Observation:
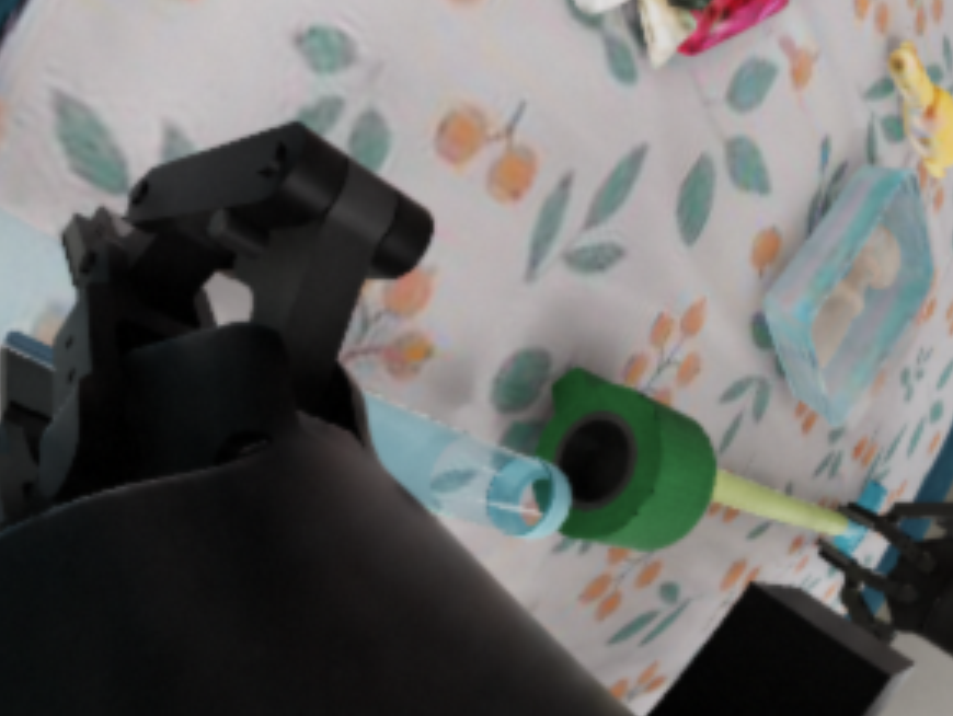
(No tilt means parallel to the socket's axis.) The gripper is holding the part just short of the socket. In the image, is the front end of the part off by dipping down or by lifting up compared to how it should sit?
down

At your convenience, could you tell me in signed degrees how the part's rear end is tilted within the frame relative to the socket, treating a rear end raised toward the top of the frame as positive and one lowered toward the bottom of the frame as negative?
+2°

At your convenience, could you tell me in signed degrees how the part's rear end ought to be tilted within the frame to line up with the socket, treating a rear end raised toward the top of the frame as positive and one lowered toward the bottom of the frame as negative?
-2°

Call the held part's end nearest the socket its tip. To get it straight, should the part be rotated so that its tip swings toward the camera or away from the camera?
Toward the camera

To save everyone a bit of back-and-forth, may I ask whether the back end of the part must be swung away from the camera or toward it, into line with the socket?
Away

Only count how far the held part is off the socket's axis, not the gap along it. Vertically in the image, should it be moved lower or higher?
Higher

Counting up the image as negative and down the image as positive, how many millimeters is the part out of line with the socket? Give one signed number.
+22.7 mm
